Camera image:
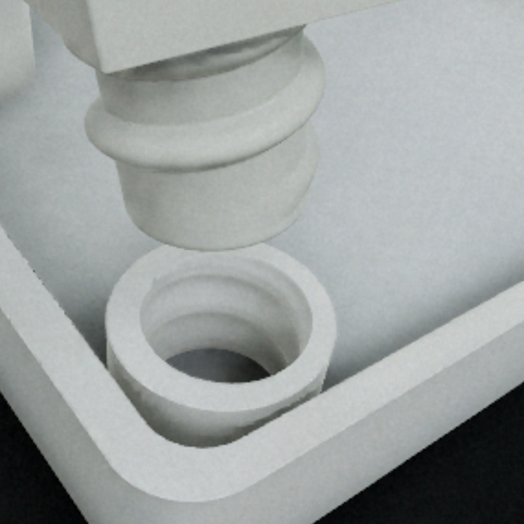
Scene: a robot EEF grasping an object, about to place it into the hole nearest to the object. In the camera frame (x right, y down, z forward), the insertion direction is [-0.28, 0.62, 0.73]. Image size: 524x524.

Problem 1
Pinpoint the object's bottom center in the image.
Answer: (220, 201)
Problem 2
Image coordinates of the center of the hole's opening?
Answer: (229, 314)
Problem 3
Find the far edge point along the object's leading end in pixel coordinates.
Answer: (228, 153)
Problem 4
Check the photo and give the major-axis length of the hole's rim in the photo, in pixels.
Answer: 171 px
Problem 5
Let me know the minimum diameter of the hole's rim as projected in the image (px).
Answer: 128 px
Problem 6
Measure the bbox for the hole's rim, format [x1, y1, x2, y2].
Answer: [141, 254, 311, 383]
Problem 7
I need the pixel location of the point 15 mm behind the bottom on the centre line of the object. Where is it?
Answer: (204, 79)
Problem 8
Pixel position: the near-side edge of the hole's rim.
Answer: (221, 383)
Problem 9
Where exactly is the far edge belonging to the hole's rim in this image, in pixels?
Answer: (235, 254)
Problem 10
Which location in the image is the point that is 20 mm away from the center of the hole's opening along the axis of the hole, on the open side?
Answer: (241, 219)
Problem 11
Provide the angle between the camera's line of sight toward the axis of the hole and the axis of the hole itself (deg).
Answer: 39 degrees
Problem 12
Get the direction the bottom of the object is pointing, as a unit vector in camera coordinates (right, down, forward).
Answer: [-0.09, 0.74, 0.67]
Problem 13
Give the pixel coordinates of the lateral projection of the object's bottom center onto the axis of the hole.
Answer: (249, 158)
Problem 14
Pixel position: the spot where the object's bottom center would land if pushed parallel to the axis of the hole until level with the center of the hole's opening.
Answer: (204, 357)
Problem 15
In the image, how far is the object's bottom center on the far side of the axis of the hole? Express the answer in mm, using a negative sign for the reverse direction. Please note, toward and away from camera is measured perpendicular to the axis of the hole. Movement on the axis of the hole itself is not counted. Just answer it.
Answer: -8
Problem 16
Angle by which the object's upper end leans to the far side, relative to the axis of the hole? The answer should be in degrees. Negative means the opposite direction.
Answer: 9
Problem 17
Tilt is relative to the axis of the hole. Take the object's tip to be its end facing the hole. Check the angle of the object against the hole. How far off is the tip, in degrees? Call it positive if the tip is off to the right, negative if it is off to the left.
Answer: +11°
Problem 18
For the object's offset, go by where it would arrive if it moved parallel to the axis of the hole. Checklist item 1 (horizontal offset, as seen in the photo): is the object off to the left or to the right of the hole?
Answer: Left
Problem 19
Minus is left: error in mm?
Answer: -3 mm
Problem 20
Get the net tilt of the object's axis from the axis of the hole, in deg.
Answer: 14 degrees
